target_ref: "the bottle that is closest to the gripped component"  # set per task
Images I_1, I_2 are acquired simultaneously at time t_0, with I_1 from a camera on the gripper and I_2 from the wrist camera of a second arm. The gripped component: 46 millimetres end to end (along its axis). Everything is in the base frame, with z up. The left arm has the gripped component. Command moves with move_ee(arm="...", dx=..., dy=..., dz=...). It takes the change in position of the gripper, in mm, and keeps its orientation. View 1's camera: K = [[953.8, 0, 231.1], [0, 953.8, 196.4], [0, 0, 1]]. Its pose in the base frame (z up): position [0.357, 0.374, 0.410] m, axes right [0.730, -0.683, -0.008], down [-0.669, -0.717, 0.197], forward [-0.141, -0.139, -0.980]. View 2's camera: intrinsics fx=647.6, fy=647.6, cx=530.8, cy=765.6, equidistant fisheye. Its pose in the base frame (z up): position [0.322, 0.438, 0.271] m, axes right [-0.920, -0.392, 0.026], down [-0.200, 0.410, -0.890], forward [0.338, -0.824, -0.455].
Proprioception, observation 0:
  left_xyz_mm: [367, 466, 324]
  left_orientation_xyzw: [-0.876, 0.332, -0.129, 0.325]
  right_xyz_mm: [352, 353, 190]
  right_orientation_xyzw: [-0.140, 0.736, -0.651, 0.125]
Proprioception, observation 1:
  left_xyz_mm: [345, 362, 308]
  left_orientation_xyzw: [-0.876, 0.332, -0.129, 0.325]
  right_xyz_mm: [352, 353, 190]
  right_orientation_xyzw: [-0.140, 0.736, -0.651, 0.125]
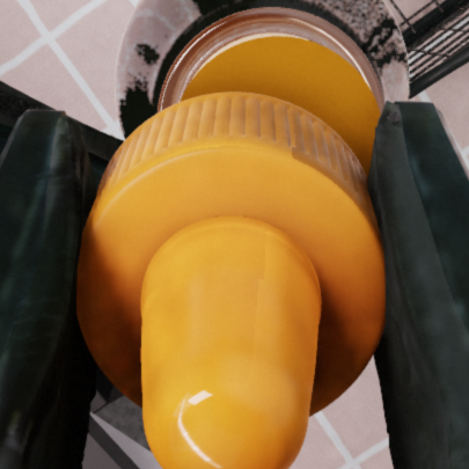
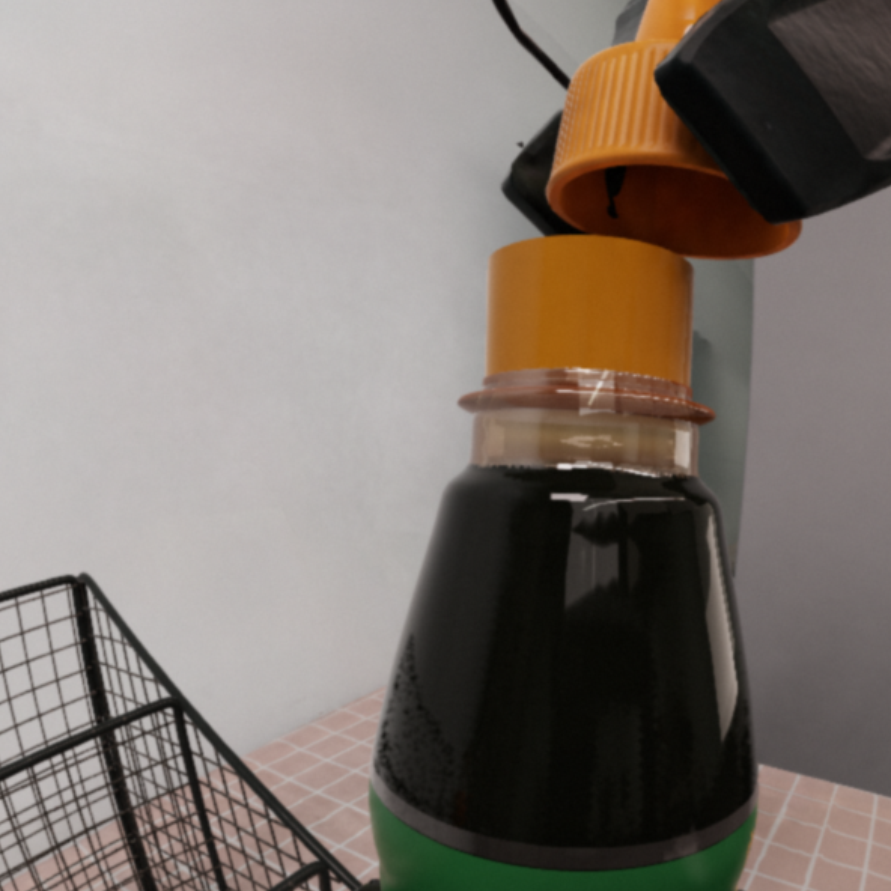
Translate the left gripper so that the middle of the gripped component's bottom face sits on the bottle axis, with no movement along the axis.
move_ee(arm="left", dx=10, dy=3, dz=0)
